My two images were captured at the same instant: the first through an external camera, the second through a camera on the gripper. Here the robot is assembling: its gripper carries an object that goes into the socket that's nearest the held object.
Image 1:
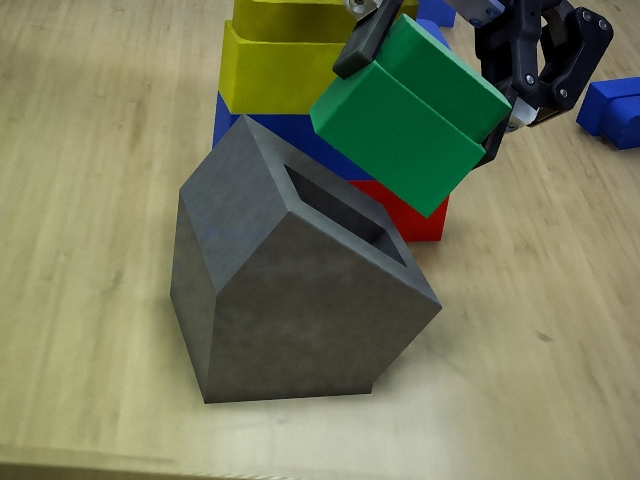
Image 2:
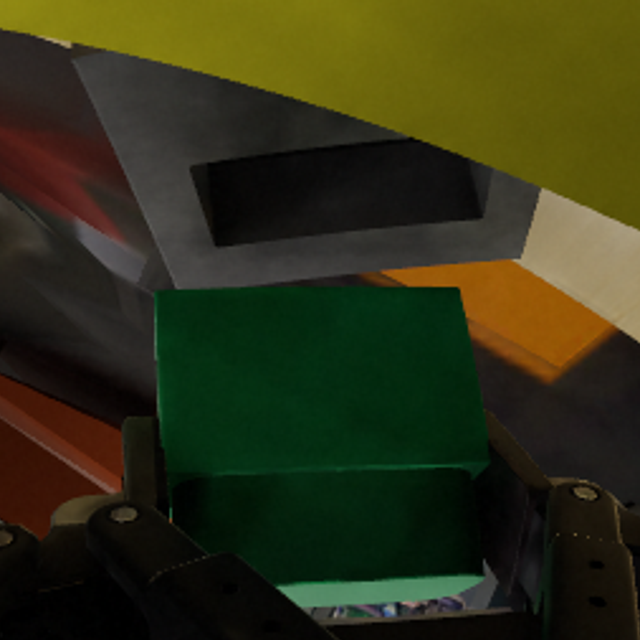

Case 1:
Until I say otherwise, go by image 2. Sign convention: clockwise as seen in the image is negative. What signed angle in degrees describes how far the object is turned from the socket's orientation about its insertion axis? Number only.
-13
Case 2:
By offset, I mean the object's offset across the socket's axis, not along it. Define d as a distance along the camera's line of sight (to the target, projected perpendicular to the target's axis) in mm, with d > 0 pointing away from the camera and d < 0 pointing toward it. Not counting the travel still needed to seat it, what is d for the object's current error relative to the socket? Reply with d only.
8
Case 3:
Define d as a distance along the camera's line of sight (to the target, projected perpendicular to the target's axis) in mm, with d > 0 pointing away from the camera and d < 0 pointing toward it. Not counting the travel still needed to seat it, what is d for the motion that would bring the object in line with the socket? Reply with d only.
-8
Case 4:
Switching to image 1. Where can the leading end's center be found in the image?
[367, 164]
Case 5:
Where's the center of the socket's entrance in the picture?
[345, 215]
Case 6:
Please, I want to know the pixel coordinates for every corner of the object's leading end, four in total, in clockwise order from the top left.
[308, 109], [416, 192], [427, 219], [314, 133]
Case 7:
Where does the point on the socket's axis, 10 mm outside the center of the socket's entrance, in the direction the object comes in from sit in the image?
[360, 199]
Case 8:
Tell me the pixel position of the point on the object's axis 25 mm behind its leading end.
[405, 120]
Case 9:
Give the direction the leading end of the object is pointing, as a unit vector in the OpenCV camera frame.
[-0.64, 0.73, 0.25]
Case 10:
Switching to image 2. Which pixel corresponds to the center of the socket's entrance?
[348, 191]
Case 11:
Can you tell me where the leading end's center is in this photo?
[301, 322]
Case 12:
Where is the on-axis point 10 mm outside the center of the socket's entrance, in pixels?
[355, 228]
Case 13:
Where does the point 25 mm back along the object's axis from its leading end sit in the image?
[314, 432]
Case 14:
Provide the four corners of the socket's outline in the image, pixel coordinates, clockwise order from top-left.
[187, 165], [499, 131], [483, 219], [215, 248]
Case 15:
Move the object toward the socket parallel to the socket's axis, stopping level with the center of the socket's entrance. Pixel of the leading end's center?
[287, 218]
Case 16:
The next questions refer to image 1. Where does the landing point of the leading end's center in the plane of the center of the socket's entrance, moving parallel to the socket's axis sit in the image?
[327, 210]
